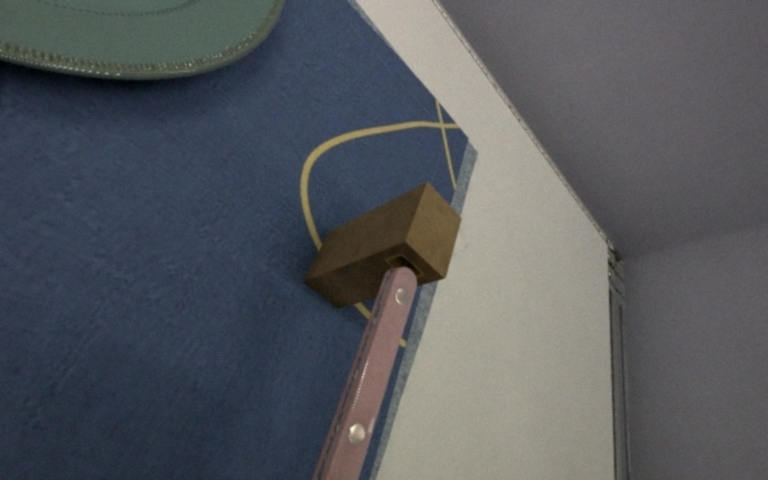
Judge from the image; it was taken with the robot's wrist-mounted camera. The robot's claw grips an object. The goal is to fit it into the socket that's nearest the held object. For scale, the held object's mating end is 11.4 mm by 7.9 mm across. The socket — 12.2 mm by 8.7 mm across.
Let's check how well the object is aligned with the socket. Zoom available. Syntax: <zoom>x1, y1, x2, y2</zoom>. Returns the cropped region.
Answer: <zoom>330, 200, 490, 360</zoom>
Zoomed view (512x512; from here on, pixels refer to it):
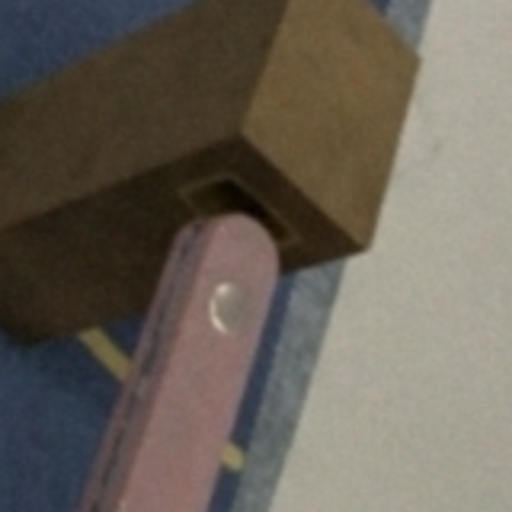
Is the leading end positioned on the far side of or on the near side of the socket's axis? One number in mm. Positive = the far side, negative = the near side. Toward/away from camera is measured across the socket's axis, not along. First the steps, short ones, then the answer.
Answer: Leading end at (237, 224), socket at (238, 215)
Gap along the axis ≈ 4.6 mm
Pushed straight in, it lands at (247, 194)
Its miss has a component of 22.4 px to the near side
Scale that way ≈ 4.71 px/mm
Offset = 22.4 / 4.71 = 4.8 mm
Answer: -4.8
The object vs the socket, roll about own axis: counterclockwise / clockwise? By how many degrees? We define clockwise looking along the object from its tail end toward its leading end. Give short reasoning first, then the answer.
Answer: Across its leading end, its midline runs from (214, 206) to (259, 241)
Matched to the socket, that would run from (213, 207) to (260, 241)
So it's rolled about 2° clockwise
Answer: clockwise, 2°
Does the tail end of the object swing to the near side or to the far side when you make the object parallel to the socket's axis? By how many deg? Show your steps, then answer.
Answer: Leading end at (237, 224)
20 mm back along its center line: (186, 379)
If it were straight, that would be at (187, 367)
The difference has a component of 12.9 px to the far side
At about 4.24 px/mm, that's 12.9 / 4.24 = 3.0 mm
Its tail end leans asin(3.0 / 20) = 9° that way, so its leading end points to the near side
Answer: near side, 9°
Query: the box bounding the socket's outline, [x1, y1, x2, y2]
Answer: [181, 176, 296, 251]
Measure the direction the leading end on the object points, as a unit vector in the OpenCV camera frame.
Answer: [0.31, -0.82, 0.48]
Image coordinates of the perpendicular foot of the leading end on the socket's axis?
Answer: (228, 244)
